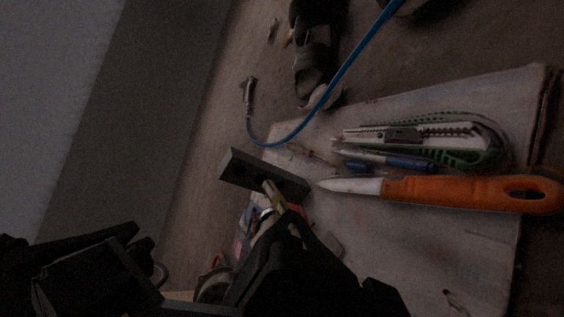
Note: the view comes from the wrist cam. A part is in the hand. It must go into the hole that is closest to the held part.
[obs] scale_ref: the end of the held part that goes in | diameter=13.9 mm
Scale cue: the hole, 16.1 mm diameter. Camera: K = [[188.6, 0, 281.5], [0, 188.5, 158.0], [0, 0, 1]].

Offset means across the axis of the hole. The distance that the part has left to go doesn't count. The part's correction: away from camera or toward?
Away from the camera.
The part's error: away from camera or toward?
Toward the camera.
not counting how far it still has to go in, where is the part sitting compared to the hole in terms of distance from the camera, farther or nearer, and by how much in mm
nearer, 4.8 mm
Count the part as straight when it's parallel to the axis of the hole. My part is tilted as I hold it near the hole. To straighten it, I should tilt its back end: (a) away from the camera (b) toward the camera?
b
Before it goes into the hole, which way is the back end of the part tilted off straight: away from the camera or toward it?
The back end is tilted 7° away from the camera.
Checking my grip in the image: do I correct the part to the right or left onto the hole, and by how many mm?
Left, 4.2 mm
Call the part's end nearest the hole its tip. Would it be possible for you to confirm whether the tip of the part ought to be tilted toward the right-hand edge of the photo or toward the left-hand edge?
It ought to be tilted toward the right-hand edge.
